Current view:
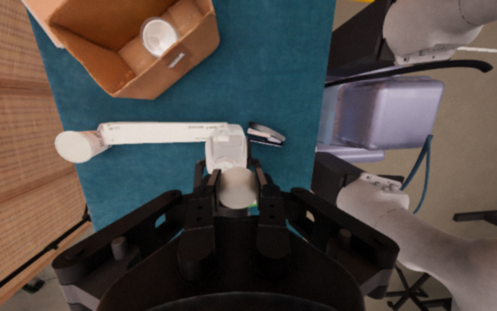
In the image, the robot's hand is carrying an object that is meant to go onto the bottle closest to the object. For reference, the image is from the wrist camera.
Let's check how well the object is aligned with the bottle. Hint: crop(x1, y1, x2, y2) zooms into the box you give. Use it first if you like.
crop(190, 110, 290, 210)
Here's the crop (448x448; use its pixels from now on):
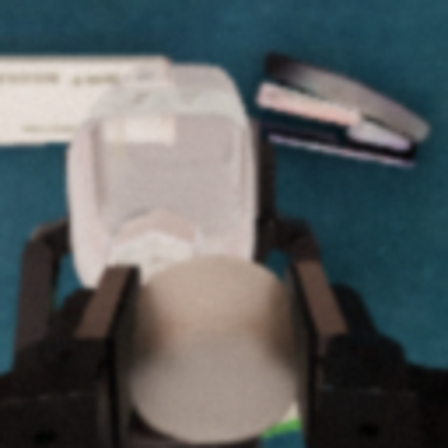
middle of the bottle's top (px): (156, 282)
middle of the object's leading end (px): (214, 314)
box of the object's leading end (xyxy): [134, 253, 293, 368]
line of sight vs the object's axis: 43.6°
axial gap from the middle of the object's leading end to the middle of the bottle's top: 27 mm
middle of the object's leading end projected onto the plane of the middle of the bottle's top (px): (212, 266)
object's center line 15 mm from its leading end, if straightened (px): (215, 349)
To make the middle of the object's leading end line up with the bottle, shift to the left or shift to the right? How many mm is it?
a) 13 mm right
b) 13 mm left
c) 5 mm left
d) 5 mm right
b
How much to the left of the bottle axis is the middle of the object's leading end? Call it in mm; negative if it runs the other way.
-13
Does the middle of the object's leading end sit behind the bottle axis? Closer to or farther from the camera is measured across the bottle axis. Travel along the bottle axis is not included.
no
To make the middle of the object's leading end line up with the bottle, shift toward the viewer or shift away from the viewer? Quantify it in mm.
5 mm away
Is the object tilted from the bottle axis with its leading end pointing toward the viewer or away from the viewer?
toward
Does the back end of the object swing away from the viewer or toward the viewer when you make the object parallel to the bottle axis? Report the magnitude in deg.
18.0° toward
